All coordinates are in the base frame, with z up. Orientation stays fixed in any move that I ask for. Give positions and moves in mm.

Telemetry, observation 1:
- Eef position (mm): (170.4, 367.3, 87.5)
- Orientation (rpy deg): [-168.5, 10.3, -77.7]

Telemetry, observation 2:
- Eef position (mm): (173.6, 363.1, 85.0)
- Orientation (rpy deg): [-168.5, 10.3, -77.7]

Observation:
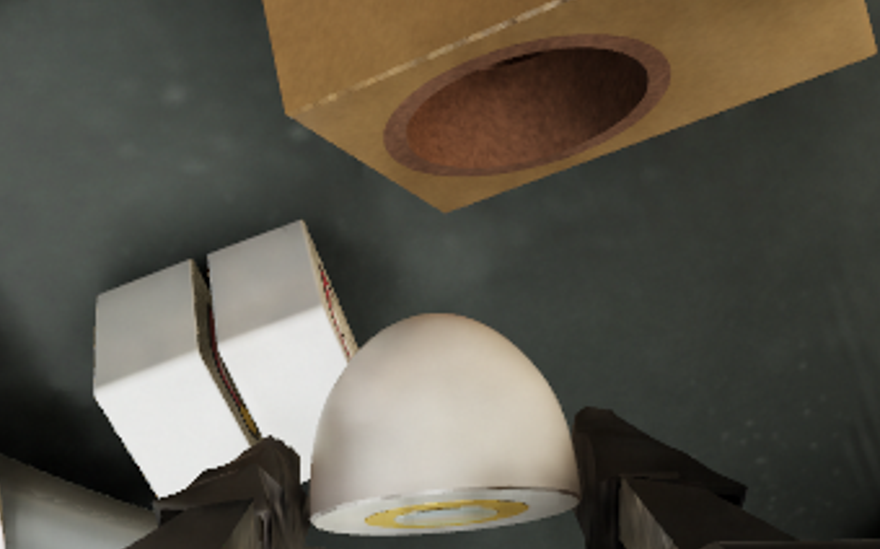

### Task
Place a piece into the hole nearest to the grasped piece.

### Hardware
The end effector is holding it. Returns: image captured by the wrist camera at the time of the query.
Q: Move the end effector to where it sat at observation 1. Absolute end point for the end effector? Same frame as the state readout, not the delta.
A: (170.4, 367.3, 87.5)

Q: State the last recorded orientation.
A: [-168.5, 10.3, -77.7]

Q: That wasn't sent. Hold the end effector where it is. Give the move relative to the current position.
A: (0.0, 0.0, 0.0)
